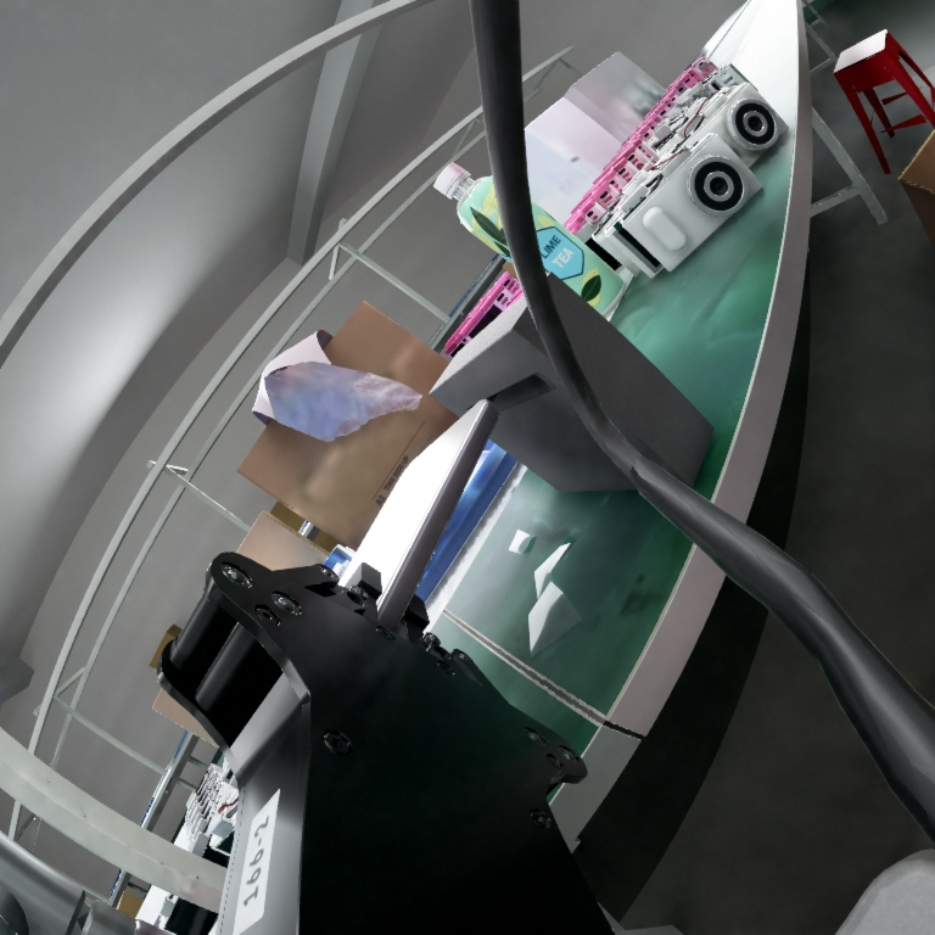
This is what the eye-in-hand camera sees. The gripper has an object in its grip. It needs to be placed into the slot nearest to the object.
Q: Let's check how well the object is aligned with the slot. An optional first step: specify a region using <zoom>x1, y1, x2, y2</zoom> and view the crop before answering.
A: <zoom>290, 290, 650, 650</zoom>
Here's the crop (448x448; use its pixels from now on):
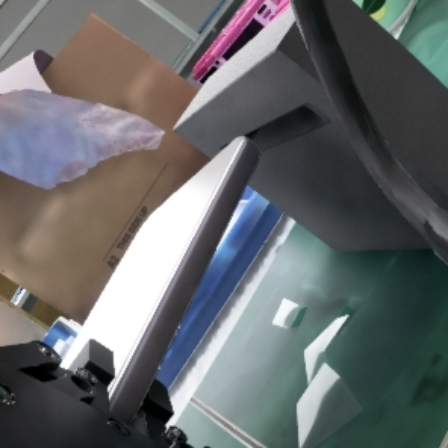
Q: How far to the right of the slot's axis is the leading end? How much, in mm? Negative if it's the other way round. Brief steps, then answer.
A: Leading end at (200, 184), slot at (266, 137)
Gap along the axis ≈ 29.3 mm
Pushed straight in, it lands at (239, 123)
Its miss has a component of 29.8 px to the left
Scale that way ≈ 2.61 px/mm
Offset = 29.8 / 2.61 = 11.4 mm
So: -11.4
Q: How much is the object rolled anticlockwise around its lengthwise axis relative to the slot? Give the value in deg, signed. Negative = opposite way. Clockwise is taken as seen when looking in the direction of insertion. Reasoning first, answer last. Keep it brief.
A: Across its leading end, its midline runs from (191, 177) to (208, 191)
Matched to the slot, that would run from (191, 177) to (208, 191)
So it's rolled about 0°
So: 0
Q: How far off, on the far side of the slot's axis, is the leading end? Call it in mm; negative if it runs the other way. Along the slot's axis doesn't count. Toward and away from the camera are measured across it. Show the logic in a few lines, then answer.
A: Leading end at (200, 184), slot at (266, 137)
Gap along the axis ≈ 29.3 mm
Pushed straight in, it lands at (239, 123)
Its miss has a component of 2.9 px further from the camera
Scale that way ≈ 1.01 px/mm
Offset = 2.9 / 1.01 = 2.9 mm
So: 2.9
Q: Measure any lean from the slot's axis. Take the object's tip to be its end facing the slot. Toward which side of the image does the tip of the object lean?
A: Left
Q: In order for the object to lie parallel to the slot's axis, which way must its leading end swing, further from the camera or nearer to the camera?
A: nearer
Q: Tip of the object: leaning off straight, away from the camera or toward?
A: Away
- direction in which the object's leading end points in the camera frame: [0.35, -0.71, 0.61]
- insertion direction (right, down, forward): [0.51, -0.83, 0.24]
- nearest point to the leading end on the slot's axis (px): (227, 199)
